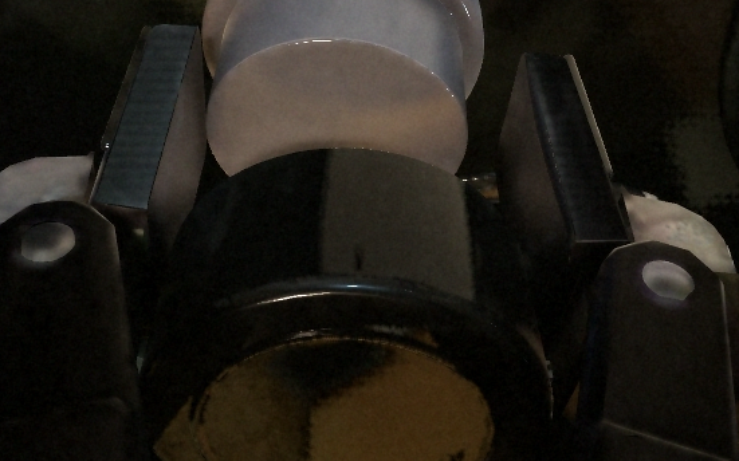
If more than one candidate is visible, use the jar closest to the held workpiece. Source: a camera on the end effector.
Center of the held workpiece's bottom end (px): [346, 290]
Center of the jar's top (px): [336, 143]
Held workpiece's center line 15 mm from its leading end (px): [344, 388]
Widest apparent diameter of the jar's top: 262 px
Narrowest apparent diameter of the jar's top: 180 px
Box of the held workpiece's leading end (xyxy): [169, 146, 524, 399]
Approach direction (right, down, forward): [0.04, -0.77, 0.63]
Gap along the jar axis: 25.2 mm
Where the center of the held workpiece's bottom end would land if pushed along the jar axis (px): [353, 143]
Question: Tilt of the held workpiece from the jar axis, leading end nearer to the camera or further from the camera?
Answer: Further
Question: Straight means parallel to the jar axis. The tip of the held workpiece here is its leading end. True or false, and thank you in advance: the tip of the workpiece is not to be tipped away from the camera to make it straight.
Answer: True
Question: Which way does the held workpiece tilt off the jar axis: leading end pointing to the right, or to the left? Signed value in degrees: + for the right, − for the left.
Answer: -1
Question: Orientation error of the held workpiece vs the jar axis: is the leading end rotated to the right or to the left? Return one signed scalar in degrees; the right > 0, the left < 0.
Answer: -1
